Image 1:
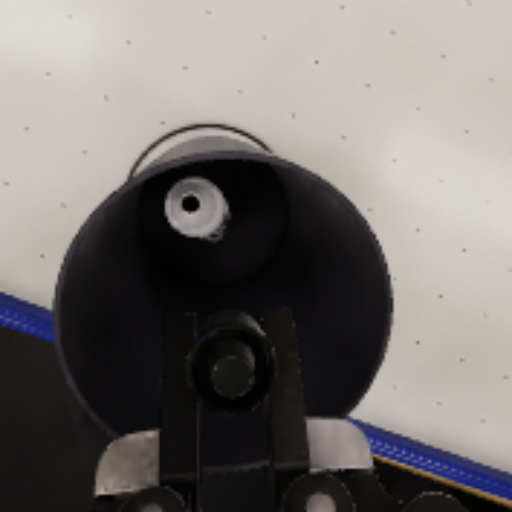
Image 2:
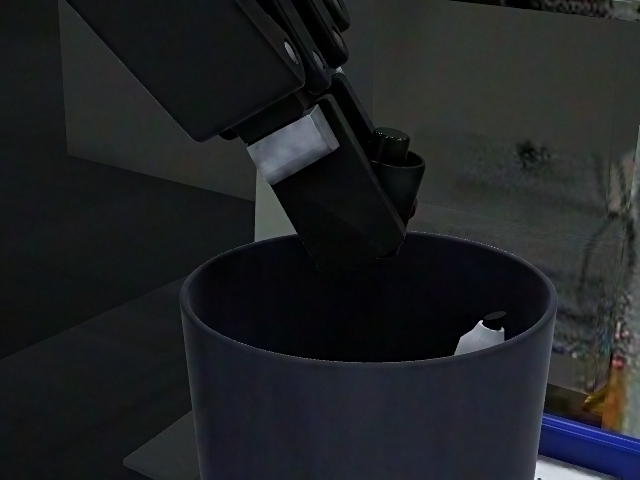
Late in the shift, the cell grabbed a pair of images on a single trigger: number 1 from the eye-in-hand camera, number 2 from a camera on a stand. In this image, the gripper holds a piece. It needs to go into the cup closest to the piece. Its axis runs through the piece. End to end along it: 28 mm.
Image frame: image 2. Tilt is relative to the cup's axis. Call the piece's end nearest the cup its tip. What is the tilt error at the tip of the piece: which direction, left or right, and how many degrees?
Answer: Left, 13°
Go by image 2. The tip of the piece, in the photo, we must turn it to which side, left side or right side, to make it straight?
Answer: right
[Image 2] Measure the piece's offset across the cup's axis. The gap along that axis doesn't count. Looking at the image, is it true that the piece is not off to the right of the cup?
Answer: Yes
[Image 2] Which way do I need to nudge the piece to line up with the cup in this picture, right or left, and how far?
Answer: Right, 0.8 mm
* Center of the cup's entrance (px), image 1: (227, 320)
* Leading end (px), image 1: (229, 342)
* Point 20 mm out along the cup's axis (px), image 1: (232, 357)
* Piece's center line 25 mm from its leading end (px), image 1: (232, 372)
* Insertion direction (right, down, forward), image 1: [-0.10, -0.19, 0.98]
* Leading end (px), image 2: (364, 246)
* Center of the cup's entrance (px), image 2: (368, 289)
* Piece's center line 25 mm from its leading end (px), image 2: (389, 145)
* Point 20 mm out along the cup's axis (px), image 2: (368, 208)
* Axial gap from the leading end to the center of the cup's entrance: 10.7 mm
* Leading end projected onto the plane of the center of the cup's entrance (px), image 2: (364, 288)
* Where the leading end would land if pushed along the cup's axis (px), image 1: (227, 323)
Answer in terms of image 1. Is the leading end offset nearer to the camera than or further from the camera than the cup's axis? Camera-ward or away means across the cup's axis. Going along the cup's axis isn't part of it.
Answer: Further
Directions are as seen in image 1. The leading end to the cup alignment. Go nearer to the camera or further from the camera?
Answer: Nearer
